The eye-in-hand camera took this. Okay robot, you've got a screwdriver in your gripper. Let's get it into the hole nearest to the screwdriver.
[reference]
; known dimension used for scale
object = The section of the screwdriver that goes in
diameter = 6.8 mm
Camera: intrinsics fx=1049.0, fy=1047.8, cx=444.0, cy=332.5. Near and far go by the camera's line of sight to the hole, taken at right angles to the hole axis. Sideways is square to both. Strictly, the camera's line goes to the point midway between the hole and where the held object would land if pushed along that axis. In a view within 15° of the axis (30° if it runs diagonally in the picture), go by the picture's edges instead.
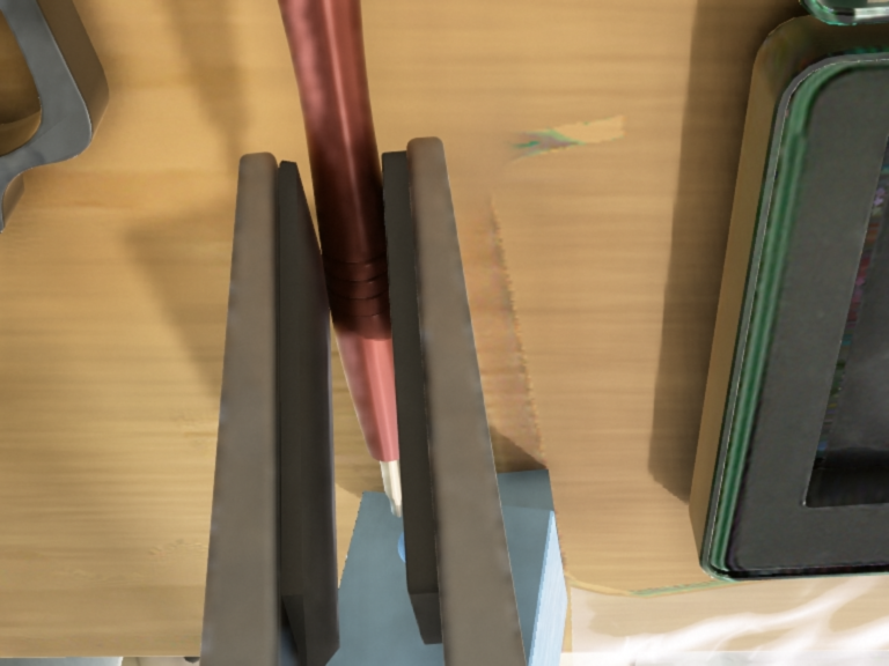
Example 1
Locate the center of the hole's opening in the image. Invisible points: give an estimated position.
x=423, y=544
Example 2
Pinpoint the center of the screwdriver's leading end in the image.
x=399, y=518
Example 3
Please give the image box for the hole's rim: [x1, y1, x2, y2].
[398, 520, 449, 568]
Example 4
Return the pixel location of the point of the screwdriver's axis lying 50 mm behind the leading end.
x=366, y=303
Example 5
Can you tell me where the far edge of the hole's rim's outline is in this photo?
x=414, y=522
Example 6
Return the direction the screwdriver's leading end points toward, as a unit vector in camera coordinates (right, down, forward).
[0.06, 0.71, 0.70]
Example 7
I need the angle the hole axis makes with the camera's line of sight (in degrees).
25.8°
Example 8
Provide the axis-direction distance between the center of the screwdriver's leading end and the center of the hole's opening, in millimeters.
5.2 mm
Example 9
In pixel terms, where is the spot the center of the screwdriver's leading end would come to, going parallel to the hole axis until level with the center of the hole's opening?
x=405, y=531
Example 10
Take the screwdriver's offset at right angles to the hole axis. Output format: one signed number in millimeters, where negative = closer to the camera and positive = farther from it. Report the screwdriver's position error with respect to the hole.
3.7
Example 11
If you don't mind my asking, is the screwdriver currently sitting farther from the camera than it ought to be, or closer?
farther
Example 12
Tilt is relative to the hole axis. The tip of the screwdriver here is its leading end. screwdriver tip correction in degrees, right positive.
8.6
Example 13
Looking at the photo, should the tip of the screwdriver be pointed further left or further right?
It should be pointed further right.
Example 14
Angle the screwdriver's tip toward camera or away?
away
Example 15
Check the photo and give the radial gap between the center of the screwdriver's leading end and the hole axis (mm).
4.2 mm
